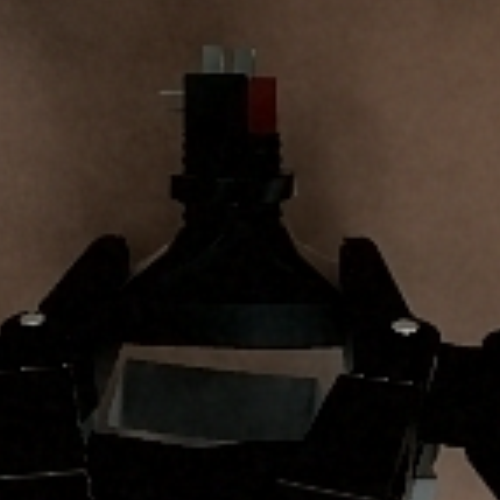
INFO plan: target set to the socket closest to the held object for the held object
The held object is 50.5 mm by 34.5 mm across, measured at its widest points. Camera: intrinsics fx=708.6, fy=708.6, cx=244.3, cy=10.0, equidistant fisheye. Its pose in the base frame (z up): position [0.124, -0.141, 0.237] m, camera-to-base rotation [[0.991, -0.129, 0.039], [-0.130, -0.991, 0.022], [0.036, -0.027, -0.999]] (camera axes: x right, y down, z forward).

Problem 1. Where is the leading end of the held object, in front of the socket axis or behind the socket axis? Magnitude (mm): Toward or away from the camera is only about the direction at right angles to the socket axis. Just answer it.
0.0 mm

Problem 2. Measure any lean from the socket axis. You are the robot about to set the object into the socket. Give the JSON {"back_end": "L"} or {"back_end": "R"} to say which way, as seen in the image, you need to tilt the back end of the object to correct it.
{"back_end": "R"}

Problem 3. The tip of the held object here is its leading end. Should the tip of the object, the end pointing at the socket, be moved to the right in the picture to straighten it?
No

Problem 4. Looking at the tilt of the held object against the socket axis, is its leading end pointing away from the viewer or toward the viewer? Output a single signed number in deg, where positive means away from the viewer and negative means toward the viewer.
-4.0

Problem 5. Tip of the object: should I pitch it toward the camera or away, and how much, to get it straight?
Away, 4.0°

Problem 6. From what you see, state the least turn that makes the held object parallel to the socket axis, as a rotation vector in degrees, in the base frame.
[4, -1, -8]

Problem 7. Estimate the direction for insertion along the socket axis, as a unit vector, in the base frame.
[-0.26, -0.97, 0.00]

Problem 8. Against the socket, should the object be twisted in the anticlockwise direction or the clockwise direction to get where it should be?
anticlockwise

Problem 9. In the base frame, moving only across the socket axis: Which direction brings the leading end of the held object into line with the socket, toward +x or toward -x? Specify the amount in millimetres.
0.0 mm

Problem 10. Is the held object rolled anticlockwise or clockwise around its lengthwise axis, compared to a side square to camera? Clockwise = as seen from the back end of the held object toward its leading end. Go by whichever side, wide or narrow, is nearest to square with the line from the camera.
Clockwise

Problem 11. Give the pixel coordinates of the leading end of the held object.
[233, 323]

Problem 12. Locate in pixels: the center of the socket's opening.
[222, 402]

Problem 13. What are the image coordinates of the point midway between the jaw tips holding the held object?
[234, 275]

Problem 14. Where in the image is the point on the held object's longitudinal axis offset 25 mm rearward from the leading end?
[232, 220]

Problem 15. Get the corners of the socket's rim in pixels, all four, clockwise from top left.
[125, 357], [318, 377], [338, 448], [105, 425]

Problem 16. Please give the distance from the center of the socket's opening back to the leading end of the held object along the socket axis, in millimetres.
21.9 mm

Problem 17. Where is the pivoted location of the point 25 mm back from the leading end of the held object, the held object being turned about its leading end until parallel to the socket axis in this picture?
[247, 223]

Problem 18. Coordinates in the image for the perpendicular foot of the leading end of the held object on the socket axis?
[234, 323]

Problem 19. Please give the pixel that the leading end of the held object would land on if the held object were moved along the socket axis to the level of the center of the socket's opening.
[222, 402]
